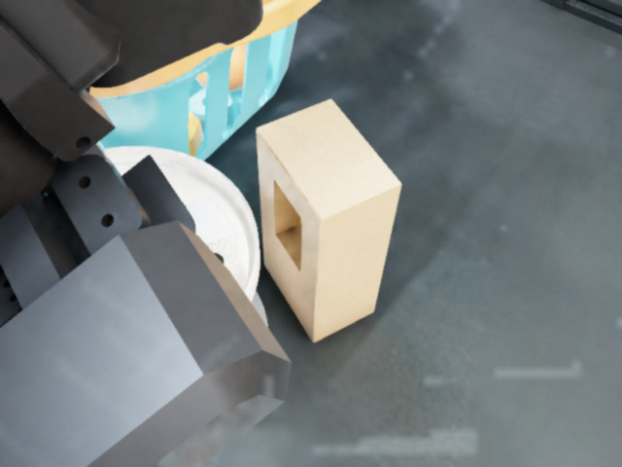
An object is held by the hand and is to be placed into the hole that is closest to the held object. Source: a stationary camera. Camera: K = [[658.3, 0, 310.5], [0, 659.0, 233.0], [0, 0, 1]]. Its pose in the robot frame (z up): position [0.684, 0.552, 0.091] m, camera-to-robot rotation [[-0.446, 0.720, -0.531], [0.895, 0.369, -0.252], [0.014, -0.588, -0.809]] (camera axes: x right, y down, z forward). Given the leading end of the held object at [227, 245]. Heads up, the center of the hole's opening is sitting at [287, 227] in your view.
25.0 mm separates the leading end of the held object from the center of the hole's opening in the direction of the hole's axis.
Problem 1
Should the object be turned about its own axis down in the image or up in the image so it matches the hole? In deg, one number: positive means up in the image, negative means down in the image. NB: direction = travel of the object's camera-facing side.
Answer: -6

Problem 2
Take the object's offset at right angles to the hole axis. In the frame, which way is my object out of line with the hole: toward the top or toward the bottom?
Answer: top

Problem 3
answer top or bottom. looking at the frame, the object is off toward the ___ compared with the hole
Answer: top

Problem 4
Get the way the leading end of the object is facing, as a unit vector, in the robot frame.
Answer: [-0.83, 0.55, -0.11]
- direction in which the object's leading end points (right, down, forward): [0.86, -0.33, 0.39]

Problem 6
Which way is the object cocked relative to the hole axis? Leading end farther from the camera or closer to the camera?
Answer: farther

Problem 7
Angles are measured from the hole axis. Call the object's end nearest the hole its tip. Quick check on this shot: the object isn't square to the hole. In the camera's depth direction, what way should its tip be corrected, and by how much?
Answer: Toward the camera, 6°

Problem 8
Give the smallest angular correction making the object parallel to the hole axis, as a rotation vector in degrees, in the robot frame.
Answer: [4, 5, 0]
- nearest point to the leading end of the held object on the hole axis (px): [231, 252]

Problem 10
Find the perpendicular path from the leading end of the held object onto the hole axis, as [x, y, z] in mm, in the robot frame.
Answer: [2.1, 3.2, 0.1]

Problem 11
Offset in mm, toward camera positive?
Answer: -2 mm

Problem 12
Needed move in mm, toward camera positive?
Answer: 2 mm
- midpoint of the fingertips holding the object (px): [151, 249]
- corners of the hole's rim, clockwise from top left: [273, 177], [302, 220], [301, 273], [275, 233]
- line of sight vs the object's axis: 74°
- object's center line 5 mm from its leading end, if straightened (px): [215, 250]

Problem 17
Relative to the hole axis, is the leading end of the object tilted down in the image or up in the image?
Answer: down

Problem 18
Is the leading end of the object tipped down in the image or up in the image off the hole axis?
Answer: down
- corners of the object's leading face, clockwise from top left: [214, 195], [238, 231], [239, 293], [217, 257]
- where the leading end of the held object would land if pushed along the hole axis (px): [283, 221]
